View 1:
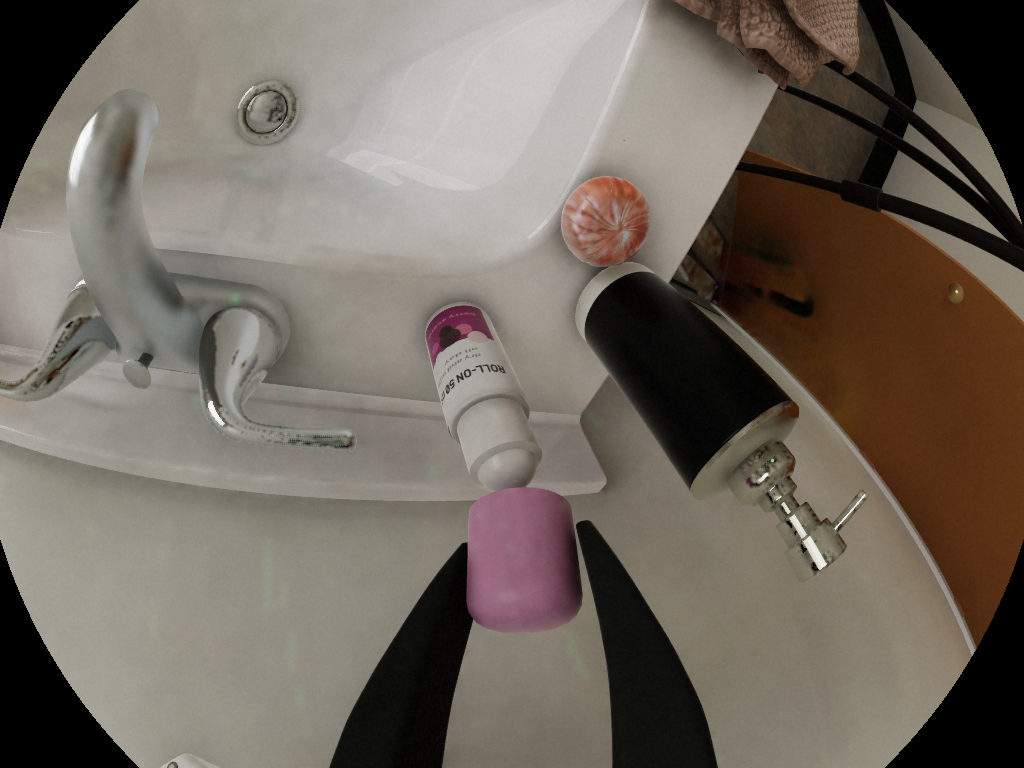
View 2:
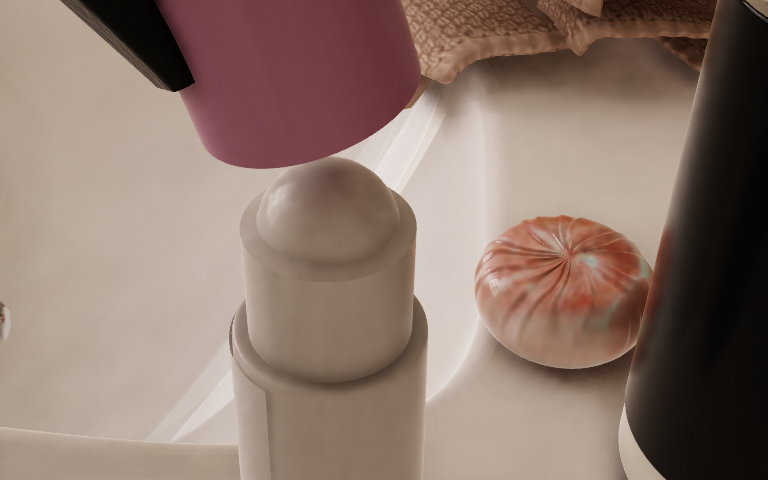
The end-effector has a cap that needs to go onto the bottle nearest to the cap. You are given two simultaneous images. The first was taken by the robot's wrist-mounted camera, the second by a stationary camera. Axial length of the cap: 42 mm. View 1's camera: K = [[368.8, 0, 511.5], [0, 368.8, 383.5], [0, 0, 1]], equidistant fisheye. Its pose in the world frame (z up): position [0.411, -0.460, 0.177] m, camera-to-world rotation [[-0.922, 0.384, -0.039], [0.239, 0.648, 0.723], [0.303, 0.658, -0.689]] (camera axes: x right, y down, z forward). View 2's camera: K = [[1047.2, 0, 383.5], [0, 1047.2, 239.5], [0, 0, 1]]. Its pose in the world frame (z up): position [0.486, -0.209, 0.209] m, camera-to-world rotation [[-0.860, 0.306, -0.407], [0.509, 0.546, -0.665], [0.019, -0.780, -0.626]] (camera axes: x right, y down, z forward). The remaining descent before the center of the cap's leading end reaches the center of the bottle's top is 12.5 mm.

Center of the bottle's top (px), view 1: (515, 488)
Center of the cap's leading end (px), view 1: (520, 515)
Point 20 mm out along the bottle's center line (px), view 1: (532, 534)
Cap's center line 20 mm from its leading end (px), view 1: (523, 566)
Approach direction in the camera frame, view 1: [-0.30, -0.66, 0.69]
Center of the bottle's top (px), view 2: (327, 170)
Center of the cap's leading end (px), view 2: (309, 98)
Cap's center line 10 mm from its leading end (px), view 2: (289, 44)
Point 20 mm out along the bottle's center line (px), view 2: (325, 62)
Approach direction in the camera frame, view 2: [-0.02, 0.78, 0.63]
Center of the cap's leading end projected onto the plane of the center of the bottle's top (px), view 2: (311, 163)
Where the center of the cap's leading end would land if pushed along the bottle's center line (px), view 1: (509, 487)

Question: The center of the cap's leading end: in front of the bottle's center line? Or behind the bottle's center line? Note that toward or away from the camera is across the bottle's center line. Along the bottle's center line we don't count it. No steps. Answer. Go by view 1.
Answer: In front

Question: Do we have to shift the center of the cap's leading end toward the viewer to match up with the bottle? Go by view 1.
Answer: No

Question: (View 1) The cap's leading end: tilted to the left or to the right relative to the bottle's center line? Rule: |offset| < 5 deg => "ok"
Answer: Right

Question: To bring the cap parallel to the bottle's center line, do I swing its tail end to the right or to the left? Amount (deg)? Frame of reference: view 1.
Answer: 15 deg right

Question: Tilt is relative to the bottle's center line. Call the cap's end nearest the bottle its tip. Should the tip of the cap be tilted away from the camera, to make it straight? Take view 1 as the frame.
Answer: No

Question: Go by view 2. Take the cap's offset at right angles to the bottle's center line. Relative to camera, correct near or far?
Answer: Near

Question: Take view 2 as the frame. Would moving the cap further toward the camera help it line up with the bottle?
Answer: Yes

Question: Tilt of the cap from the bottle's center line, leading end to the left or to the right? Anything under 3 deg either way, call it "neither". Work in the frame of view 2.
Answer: Right
